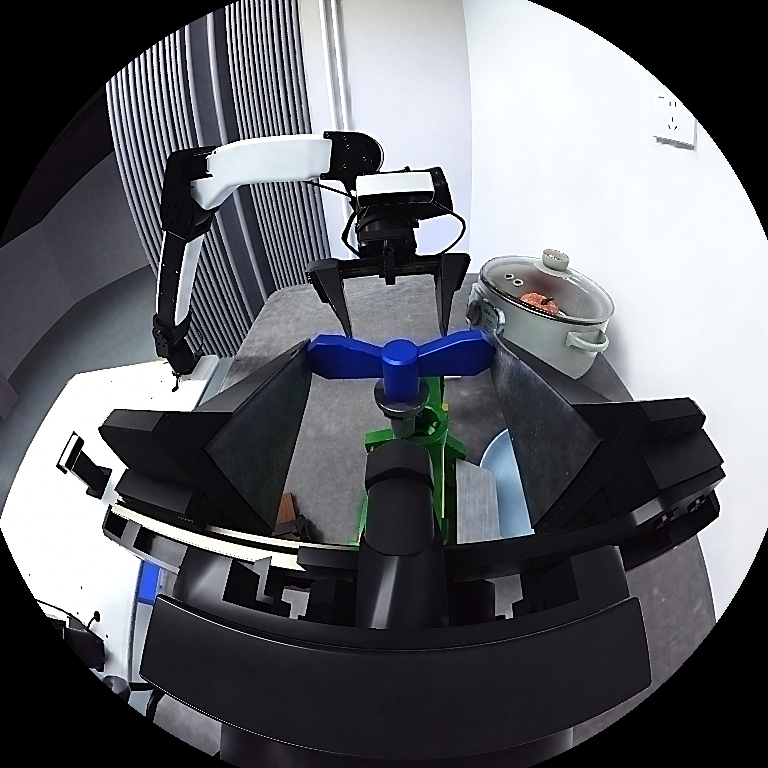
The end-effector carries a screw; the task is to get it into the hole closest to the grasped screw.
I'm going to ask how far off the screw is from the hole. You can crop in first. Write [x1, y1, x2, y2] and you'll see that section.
[330, 360, 470, 500]
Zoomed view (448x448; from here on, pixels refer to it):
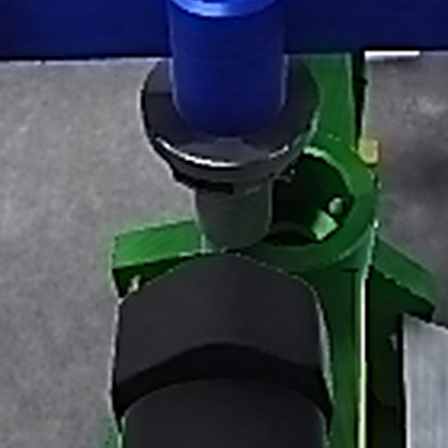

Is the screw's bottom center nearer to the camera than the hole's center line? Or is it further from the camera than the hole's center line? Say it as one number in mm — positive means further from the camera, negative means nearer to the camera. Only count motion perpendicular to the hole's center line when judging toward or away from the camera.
-6.3

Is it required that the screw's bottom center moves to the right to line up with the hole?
Yes

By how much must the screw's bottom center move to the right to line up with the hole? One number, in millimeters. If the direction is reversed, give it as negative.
8.9

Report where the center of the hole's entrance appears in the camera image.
(289, 193)

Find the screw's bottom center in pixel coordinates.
(233, 222)

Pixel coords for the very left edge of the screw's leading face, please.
(196, 221)

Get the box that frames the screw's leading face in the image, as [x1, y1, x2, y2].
[196, 191, 271, 253]

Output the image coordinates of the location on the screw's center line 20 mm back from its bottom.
(231, 143)

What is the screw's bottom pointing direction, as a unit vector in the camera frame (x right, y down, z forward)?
[0.07, 0.69, 0.72]

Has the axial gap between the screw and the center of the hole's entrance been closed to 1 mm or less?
Yes

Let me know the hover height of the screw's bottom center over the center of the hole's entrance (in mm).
0.7 mm

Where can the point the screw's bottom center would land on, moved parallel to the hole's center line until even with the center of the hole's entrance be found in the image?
(234, 224)
